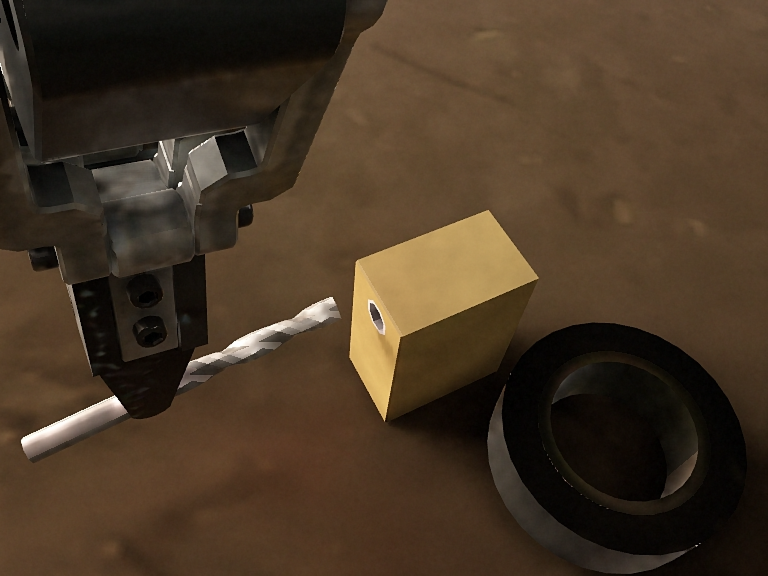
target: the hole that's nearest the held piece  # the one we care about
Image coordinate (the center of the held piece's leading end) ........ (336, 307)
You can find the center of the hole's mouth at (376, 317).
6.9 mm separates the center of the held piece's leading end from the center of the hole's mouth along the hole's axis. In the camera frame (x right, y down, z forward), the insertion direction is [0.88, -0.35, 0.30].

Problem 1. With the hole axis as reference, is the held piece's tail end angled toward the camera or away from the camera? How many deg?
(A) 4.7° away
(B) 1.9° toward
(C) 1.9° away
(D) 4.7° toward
A
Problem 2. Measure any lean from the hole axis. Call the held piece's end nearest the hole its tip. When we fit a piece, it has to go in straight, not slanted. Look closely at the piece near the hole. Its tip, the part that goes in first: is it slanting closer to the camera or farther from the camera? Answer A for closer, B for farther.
A
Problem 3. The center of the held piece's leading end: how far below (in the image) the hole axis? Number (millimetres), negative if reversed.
-5.5
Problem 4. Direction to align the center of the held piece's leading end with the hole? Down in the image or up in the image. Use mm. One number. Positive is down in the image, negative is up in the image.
5.5
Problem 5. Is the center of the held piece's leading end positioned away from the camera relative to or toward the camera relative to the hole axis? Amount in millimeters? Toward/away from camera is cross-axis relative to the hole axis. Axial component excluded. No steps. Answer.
away, 4.2 mm
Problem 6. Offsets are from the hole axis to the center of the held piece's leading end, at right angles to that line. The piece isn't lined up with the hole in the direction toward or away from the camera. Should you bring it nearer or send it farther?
Nearer
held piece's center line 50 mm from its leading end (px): (128, 403)
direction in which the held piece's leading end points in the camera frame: [0.88, -0.41, 0.23]
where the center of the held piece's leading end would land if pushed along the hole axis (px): (362, 297)
